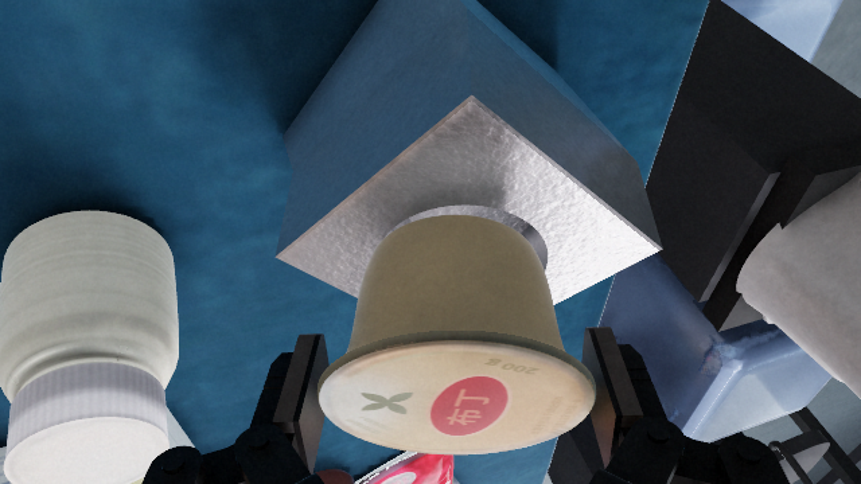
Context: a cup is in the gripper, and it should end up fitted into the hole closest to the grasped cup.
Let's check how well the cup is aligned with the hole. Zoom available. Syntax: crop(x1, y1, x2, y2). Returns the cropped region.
crop(240, 0, 700, 460)
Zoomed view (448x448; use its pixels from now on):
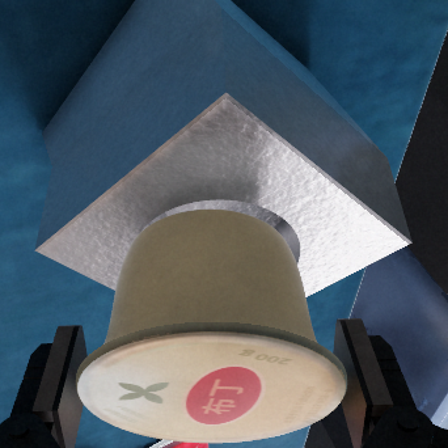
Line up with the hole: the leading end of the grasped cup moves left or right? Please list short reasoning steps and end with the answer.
Leading end at (208, 256), hole at (216, 256)
Gap along the axis ≈ 16.3 mm
Pushed straight in, it lands at (208, 220)
Its miss has a component of 8.0 px left
Scale that way ≈ 2.72 px/mm
Offset = 8.0 / 2.72 = 2.9 mm
Final answer: Right
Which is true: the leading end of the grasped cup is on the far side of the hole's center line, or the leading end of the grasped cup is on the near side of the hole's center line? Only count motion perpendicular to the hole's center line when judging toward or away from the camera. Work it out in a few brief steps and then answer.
Leading end at (208, 256), hole at (216, 256)
Gap along the axis ≈ 16.3 mm
Pushed straight in, it lands at (208, 220)
Its miss has a component of 36.0 px to the near side
Scale that way ≈ 1.73 px/mm
Offset = 36.0 / 1.73 = 20.8 mm
Final answer: Near side
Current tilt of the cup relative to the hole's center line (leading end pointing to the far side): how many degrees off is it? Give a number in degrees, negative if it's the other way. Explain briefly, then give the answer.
Leading end at (208, 256)
50 mm back along its center line: (210, 397)
If it were straight, that would be at (211, 394)
The difference has a component of 2.7 px to the far side
At about 1.54 px/mm, that's 2.7 / 1.54 = 1.8 mm
Its rear end leans asin(1.8 / 50) = 2° that way, so its leading end points to the near side
Final answer: -2
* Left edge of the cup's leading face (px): (130, 258)
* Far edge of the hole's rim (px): (217, 302)
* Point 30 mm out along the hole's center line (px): (219, 324)
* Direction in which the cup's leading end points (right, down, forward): [0.01, -0.79, 0.61]
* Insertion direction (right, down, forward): [0.01, -0.77, 0.64]
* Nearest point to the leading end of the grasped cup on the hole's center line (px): (218, 291)
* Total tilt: 2°
